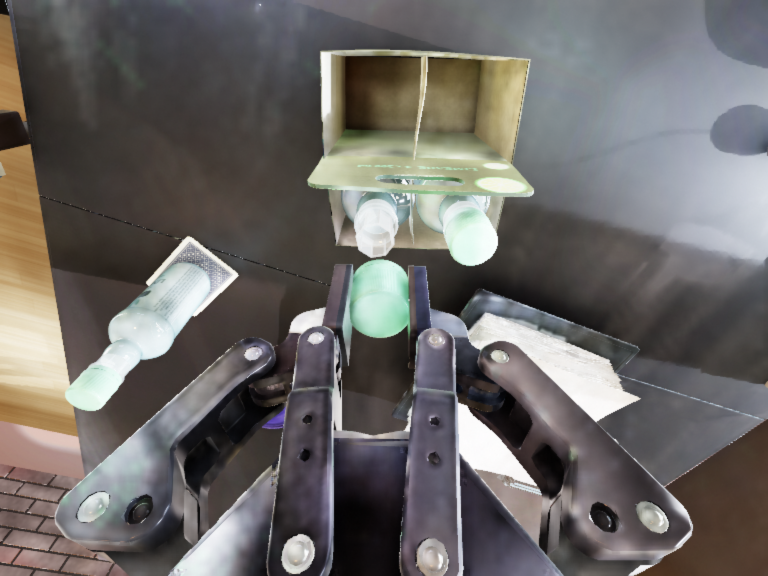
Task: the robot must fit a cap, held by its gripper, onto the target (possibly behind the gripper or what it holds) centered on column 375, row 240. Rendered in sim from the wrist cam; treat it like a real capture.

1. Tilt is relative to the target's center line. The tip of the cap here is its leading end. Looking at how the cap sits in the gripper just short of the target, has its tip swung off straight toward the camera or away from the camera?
Its tip has swung 2° toward the camera.
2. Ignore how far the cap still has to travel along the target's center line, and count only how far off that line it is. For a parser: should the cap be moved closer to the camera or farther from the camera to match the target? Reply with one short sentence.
It should be moved closer to the camera.
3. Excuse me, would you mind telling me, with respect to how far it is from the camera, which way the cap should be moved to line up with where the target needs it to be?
Nearer the camera
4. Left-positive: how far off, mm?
-3.5 mm
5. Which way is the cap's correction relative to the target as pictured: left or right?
Left
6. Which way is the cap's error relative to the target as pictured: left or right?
Right
